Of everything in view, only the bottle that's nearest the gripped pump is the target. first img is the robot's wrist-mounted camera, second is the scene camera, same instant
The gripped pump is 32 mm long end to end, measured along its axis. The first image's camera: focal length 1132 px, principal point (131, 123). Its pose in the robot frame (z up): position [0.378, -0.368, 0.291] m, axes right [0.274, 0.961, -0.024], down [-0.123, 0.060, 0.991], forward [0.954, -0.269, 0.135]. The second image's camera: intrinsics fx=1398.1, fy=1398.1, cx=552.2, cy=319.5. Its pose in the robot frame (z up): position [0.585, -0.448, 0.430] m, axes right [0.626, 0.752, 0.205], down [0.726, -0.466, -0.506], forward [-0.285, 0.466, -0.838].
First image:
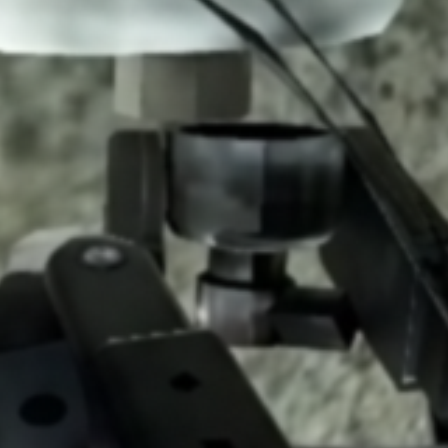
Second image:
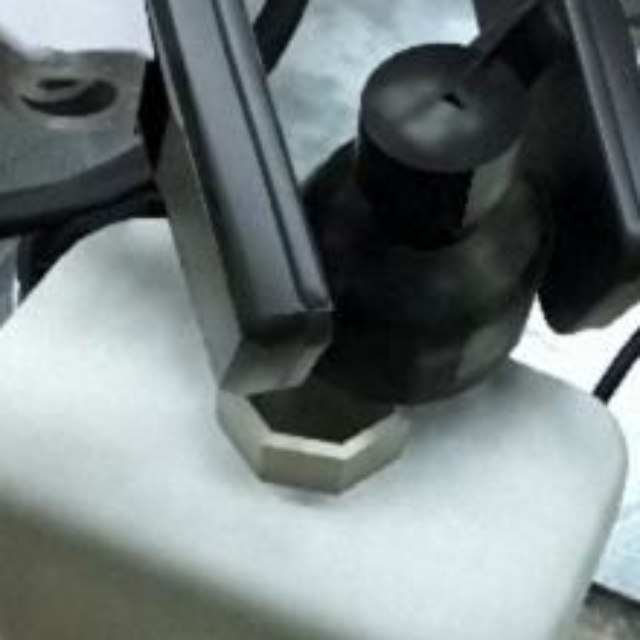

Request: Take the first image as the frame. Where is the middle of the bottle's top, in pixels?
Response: (183, 112)
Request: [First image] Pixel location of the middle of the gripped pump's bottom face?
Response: (254, 126)
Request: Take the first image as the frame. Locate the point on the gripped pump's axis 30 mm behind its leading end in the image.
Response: (243, 331)
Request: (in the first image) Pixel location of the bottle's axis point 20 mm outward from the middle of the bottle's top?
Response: (178, 247)
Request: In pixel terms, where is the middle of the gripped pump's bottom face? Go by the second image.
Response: (408, 301)
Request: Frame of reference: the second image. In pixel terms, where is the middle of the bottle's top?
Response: (323, 366)
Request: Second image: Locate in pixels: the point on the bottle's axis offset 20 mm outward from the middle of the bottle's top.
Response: (339, 251)
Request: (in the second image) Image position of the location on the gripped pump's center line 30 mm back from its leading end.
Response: (446, 108)
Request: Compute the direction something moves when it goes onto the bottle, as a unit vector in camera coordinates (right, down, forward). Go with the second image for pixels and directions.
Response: [-0.21, 0.51, 0.84]
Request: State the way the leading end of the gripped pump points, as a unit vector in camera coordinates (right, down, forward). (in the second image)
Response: [-0.19, 0.50, 0.84]
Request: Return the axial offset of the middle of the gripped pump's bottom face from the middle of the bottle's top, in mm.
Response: 1 mm
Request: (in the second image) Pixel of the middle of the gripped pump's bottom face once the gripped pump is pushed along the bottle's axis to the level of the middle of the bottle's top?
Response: (406, 308)
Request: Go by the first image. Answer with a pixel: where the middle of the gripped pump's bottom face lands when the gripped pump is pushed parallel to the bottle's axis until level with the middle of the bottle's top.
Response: (254, 117)
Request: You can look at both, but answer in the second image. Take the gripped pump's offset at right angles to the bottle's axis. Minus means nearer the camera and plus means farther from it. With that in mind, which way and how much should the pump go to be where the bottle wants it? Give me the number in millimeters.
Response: -8 mm
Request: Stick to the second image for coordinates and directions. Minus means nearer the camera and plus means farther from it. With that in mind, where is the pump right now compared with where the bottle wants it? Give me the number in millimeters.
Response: +8 mm
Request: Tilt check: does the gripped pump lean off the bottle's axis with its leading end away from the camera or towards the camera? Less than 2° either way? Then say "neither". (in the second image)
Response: neither
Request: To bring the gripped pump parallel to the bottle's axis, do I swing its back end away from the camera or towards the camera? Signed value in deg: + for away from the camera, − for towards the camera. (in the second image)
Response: 0
